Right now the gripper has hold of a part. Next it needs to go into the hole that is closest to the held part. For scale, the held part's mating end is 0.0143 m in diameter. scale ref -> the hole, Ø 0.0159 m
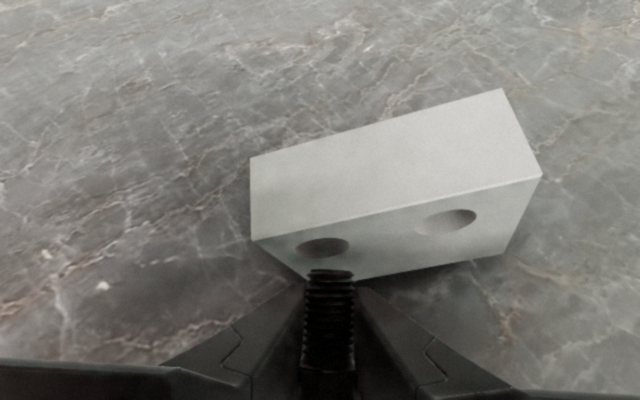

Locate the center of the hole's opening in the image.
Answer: [322, 248]
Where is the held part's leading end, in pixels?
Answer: [331, 270]
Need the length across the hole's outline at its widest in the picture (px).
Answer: 56 px
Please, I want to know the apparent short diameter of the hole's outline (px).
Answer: 20 px
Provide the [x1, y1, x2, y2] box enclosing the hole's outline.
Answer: [294, 237, 350, 258]
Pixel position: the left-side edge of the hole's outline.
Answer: [294, 252]
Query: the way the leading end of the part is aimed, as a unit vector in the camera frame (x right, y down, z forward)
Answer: [0.05, -0.97, 0.26]
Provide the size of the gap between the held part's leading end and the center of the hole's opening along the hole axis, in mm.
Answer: 5 mm
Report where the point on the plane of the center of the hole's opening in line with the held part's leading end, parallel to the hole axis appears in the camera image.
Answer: [328, 253]
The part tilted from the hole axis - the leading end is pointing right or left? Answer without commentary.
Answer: Right
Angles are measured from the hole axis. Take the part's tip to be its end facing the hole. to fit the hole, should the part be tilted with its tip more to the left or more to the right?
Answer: left
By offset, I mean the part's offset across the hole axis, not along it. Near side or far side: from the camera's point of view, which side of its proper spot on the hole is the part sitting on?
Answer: Far side
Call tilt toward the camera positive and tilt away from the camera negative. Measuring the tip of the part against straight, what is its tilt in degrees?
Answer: +13°
